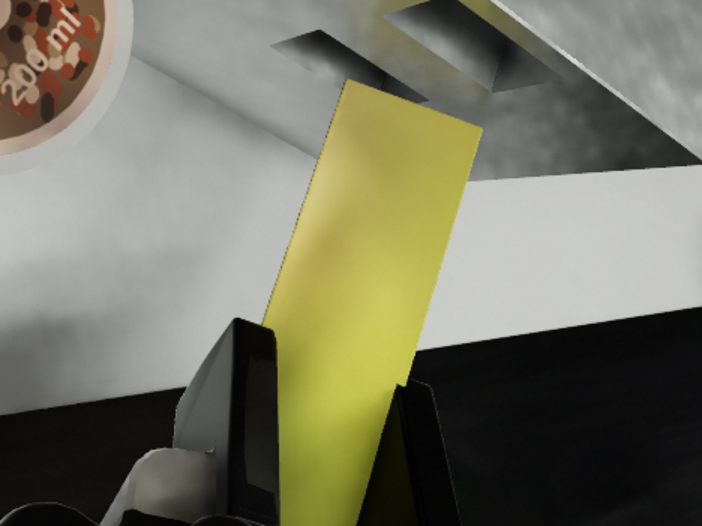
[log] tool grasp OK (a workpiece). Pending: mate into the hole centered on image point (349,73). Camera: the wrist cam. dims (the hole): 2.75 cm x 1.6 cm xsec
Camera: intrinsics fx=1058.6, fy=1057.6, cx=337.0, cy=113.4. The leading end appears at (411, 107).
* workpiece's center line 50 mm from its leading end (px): (318, 391)
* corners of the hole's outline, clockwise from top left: (265, 44), (320, 29), (432, 102), (374, 111)
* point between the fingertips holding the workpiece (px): (303, 392)
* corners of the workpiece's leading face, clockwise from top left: (348, 72), (489, 123), (469, 139), (337, 91)
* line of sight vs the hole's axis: 67 degrees
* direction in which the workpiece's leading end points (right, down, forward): [0.32, -0.91, 0.26]
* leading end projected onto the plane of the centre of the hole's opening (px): (418, 83)

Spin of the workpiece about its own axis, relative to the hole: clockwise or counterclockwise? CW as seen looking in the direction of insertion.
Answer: counterclockwise

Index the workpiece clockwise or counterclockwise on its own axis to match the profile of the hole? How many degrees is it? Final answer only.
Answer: clockwise, 31 degrees

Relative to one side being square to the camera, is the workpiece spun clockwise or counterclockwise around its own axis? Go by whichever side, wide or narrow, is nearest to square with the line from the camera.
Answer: clockwise

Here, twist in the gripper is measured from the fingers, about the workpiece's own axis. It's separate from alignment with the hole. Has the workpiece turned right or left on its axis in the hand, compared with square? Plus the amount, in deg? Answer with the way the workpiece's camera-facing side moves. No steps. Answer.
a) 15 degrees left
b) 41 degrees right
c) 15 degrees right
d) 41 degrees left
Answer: a

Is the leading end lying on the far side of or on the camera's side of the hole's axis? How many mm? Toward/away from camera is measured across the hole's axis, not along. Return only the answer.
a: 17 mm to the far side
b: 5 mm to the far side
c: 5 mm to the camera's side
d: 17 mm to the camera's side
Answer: c

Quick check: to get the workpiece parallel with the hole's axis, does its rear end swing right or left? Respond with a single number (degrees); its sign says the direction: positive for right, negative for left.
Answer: 1

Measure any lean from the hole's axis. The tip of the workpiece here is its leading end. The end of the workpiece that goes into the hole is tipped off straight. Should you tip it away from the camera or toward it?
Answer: away
